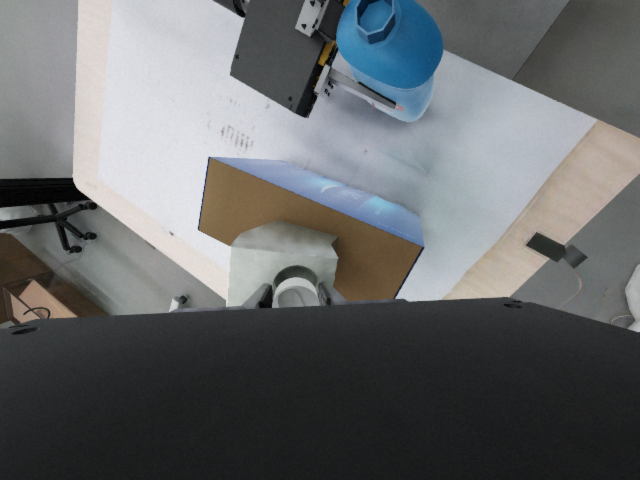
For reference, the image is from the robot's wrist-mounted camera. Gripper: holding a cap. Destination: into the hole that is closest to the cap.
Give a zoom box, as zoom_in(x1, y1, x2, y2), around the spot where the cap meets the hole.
zoom_in(260, 230, 360, 330)
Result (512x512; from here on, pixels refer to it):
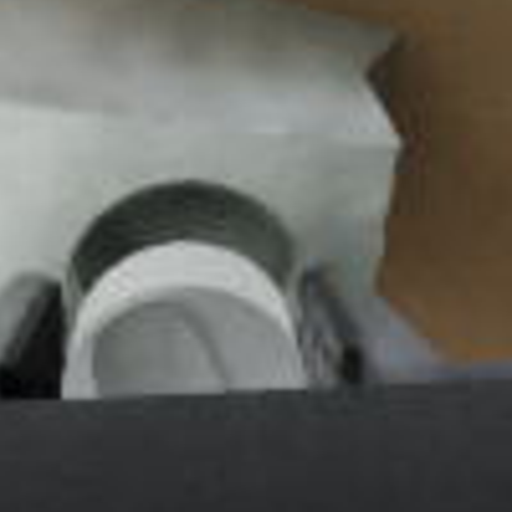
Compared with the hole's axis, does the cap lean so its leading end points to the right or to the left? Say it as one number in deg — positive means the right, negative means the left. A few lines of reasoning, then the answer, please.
Leading end at (184, 344)
10 mm back along its center line: (184, 378)
If it were straight, that would be at (185, 381)
The difference has a component of 1.0 px to the left
At about 7.38 px/mm, that's 1.0 / 7.38 = 0.1 mm
Its rear end leans asin(0.1 / 10) = 1° that way, so its leading end points to the right
Answer: 1
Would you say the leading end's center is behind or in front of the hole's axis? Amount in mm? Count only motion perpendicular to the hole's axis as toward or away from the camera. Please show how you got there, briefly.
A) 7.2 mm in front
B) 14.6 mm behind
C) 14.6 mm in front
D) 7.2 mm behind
Leading end at (184, 344), hole at (186, 294)
Gap along the axis ≈ 1.7 mm
Pushed straight in, it lands at (183, 339)
Its miss has a component of 44.8 px away from the viewer
Scale that way ≈ 6.24 px/mm
Offset = 44.8 / 6.24 = 7.2 mm
Answer: D
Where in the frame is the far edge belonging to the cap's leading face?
(187, 442)
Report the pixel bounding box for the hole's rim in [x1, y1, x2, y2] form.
[63, 181, 305, 401]
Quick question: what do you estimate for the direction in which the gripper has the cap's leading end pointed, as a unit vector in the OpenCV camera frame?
[-0.10, -0.23, 0.97]
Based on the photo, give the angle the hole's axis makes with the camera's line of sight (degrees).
27°
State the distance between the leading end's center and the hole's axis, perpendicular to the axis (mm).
7.2 mm
